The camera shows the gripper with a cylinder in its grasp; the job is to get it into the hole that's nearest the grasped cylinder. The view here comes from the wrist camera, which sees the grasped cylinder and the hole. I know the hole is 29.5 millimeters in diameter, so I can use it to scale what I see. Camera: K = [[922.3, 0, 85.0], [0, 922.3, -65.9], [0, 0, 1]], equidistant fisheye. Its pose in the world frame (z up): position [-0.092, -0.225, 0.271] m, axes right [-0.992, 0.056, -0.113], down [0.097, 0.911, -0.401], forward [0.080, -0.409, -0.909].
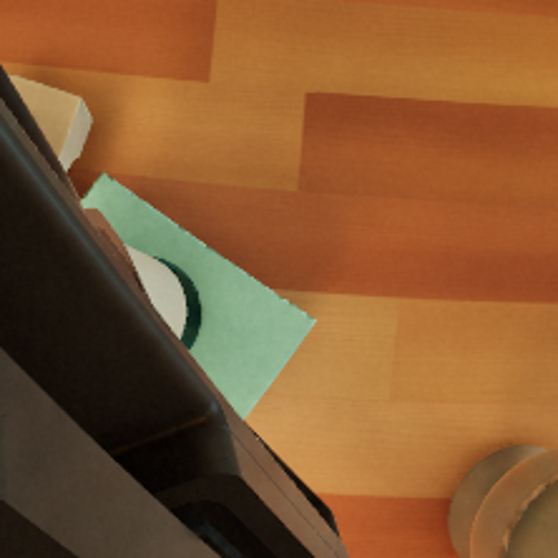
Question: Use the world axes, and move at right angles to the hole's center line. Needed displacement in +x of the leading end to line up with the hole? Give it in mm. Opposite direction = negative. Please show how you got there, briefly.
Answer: Move right ≈ 2.8 mm, along [-1.00, 0.06, 0.00]
Move down in the image ≈ 0.4 mm, along [0.06, 1.00, 0.00]
x: 2.8 × -1.0 + 0.4 × 0.06 = -2.8 mm
Answer: -2.8
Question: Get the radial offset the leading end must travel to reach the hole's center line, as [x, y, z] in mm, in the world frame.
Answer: [-2.8, 0.6, 0.0]
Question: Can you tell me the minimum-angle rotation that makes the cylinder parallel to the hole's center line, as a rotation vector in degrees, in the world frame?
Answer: [-6, -14, 0]
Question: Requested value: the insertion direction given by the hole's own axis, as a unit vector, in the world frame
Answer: [0.00, 0.00, -1.00]
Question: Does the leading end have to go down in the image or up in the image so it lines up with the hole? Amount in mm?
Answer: down, 0.4 mm
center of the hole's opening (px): (141, 314)
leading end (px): (127, 312)
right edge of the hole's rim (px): (202, 312)
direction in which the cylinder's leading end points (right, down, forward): [0.35, 0.46, 0.82]
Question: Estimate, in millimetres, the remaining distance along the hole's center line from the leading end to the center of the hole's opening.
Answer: Can't tell exactly from nearly end-on: roughly 0 to 24 mm. A side view would settle it.
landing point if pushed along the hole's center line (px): (130, 312)
